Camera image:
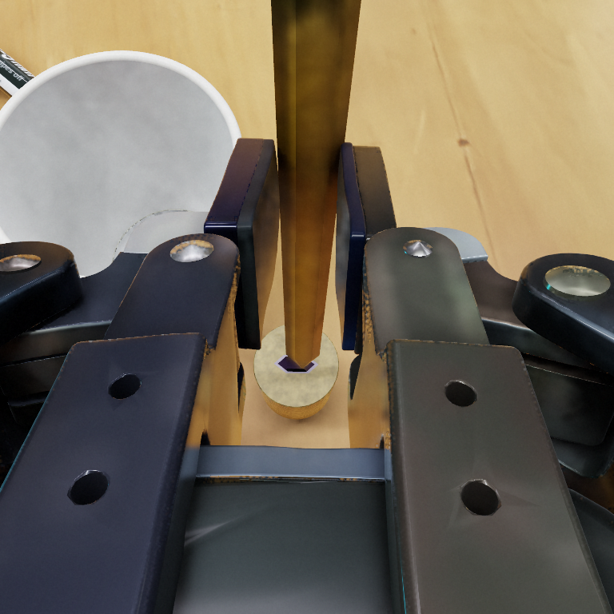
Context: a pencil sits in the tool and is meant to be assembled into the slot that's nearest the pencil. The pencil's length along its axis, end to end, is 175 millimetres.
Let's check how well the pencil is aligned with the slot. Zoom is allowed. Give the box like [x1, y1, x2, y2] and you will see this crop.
[250, 300, 350, 400]
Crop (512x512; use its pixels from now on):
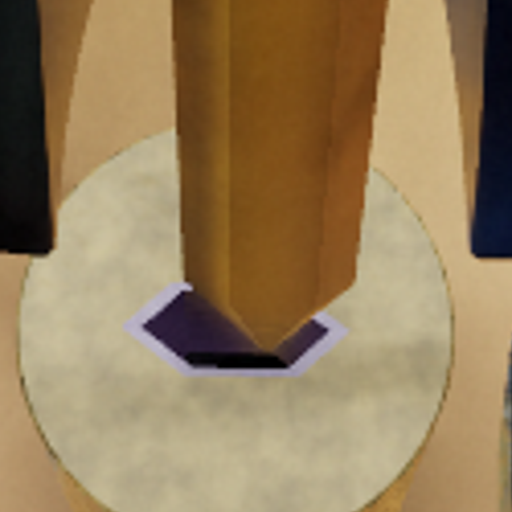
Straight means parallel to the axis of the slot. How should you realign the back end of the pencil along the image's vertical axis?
Tilt it down
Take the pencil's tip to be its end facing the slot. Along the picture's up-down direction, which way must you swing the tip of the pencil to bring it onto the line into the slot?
Upward
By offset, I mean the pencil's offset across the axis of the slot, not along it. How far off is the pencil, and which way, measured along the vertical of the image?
3.3 mm toward the bottom
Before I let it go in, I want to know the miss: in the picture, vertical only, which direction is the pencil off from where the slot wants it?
Down
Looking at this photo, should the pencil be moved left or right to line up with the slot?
It should be moved left.
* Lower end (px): (266, 348)
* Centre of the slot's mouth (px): (235, 329)
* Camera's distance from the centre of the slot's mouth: 23.7 cm
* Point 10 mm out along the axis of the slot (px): (235, 306)
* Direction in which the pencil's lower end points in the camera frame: [-0.02, 0.41, 0.91]
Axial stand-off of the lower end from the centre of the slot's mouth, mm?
Can't tell exactly when looking along the axis: probably 0 to 15 mm. A side view would help.
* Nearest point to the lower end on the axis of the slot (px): (235, 305)
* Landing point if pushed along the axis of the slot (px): (265, 370)
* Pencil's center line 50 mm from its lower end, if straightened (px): (273, 201)
